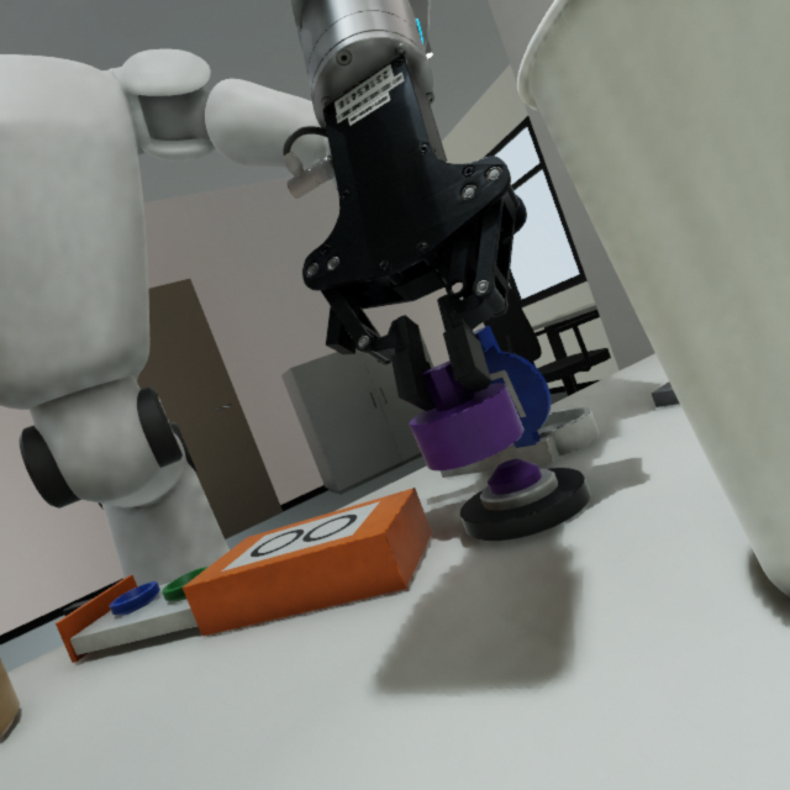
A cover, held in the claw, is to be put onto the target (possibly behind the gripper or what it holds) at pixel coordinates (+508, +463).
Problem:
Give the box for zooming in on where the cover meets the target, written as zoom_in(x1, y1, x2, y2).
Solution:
zoom_in(380, 320, 610, 550)
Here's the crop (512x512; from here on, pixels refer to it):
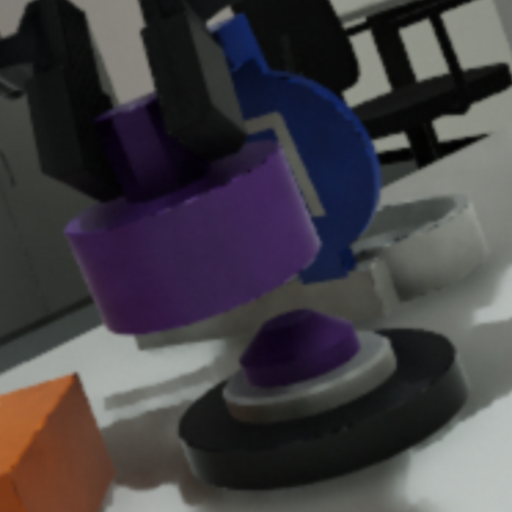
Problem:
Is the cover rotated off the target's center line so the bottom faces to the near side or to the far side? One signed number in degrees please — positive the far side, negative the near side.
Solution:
3
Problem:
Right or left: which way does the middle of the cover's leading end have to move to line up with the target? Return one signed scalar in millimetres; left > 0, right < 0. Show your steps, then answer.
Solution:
Bottom at (211, 283), target at (286, 319)
Gap along the axis ≈ 10.5 mm
Pushed straight on, it lands at (233, 342)
Its miss has a component of 58.3 px left
Scale that way ≈ 6.02 px/mm
Offset = 58.3 / 6.02 = 9.7 mm
=> -9.7
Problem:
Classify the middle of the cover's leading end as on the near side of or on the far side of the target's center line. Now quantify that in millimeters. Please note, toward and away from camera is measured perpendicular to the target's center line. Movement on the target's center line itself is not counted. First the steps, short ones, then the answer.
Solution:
Bottom at (211, 283), target at (286, 319)
Gap along the axis ≈ 10.5 mm
Pushed straight on, it lands at (233, 342)
Its miss has a component of 4.4 px to the near side
Scale that way ≈ 1.52 px/mm
Offset = 4.4 / 1.52 = 2.9 mm
=> 2.9 mm to the near side
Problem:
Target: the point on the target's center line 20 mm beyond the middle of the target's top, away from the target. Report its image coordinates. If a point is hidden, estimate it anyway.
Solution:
(245, 209)
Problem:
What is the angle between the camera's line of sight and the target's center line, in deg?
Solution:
76
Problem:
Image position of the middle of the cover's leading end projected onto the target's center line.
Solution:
(265, 261)
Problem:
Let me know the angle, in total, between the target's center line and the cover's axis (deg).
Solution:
4
